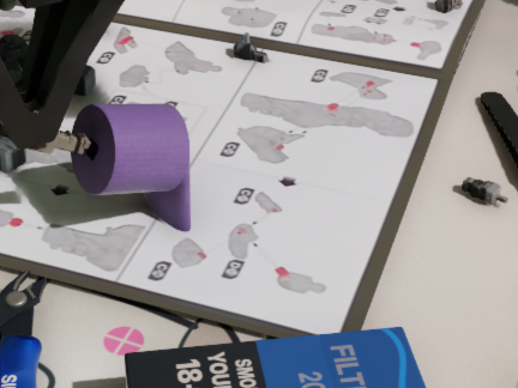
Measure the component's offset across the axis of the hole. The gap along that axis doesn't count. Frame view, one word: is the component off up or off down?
up
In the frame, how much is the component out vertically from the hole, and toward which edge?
1.6 mm, toward the top edge
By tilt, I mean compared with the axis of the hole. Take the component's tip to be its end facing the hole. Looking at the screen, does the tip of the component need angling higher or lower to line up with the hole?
Higher
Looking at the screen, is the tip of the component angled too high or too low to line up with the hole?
Too low
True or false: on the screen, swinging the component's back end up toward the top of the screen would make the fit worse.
True
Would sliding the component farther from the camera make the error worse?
Yes
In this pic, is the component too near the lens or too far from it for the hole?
Too far
